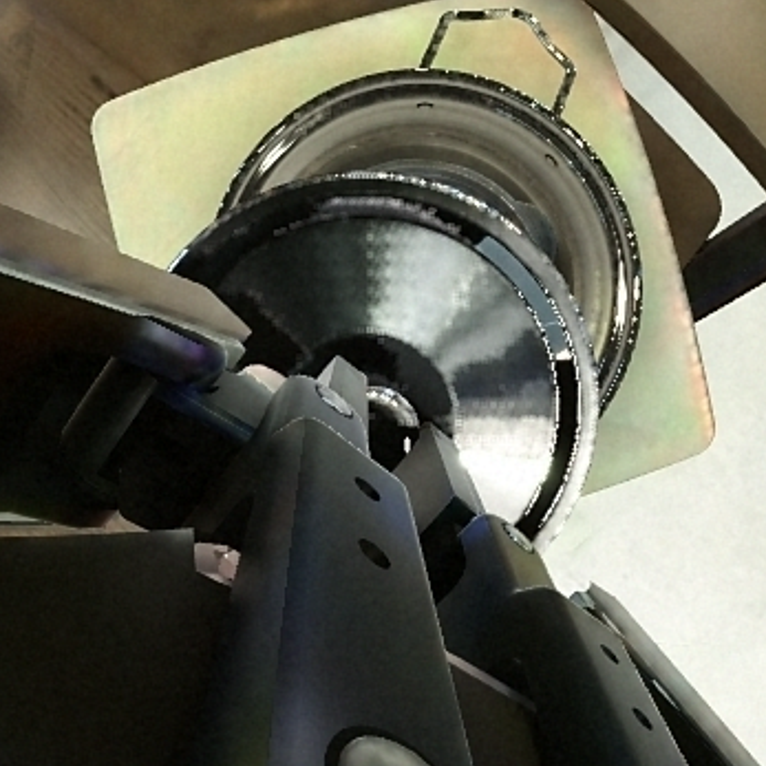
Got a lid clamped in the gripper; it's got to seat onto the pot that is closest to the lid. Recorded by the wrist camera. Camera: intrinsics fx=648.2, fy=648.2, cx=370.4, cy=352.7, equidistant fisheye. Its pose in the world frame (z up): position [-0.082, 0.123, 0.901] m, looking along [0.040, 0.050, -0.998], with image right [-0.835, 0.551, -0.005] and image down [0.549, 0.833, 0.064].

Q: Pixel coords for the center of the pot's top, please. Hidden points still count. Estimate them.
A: x=429, y=285
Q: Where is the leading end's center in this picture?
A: x=365, y=421
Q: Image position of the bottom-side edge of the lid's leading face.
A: x=365, y=609
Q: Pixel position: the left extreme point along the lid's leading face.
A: x=154, y=423
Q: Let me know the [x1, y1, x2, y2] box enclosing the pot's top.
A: [204, 67, 643, 508]
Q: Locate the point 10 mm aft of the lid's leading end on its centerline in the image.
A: x=370, y=433
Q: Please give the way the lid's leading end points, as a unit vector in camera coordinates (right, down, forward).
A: [-0.09, -0.12, 0.99]
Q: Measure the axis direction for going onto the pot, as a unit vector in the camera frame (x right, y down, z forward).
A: [0.01, -0.06, 1.00]
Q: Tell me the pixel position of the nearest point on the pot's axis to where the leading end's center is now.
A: x=435, y=282
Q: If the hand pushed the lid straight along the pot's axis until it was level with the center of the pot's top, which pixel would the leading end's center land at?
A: x=366, y=411
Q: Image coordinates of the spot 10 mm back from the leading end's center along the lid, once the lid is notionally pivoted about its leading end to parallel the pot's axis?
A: x=364, y=430
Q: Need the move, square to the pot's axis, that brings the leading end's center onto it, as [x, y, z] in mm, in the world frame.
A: [-26.8, -15.5, 0.0]
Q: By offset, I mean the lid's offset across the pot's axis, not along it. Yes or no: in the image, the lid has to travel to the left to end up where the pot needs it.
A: No
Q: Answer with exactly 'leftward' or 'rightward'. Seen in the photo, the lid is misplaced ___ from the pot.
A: leftward
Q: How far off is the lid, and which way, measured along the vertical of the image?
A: 27.7 mm toward the bottom
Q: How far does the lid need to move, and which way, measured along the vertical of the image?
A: 27.7 mm toward the top
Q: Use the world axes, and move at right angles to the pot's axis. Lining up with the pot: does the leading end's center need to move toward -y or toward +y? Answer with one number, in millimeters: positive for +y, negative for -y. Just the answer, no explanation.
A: -15.5
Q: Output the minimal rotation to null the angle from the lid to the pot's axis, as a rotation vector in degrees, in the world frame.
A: [6, 3, 0]
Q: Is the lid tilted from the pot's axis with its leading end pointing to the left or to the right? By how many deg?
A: 6° left
